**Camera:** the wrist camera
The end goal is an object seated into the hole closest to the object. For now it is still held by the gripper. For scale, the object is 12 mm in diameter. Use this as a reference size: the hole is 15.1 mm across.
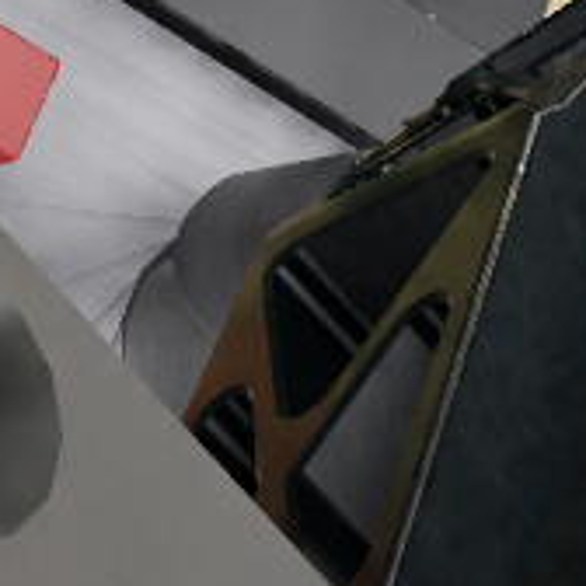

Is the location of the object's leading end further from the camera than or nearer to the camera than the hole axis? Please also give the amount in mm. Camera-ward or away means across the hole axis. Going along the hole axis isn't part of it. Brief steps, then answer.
Leading end at x=233, y=262, hole at x=228, y=349
Gap along the axis ≈ 4.0 mm
Pushed straight in, it lands at x=203, y=266
Its miss has a component of 15.9 px nearer to the camera
Scale that way ≈ 11.96 px/mm
Offset = 15.9 / 11.96 = 1.3 mm
So: Nearer, 1.3 mm
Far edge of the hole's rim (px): x=323, y=336
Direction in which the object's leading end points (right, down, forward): [-0.56, 0.23, 0.79]
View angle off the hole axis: 32 degrees
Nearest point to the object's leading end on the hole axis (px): x=259, y=346
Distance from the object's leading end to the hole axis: 6.1 mm
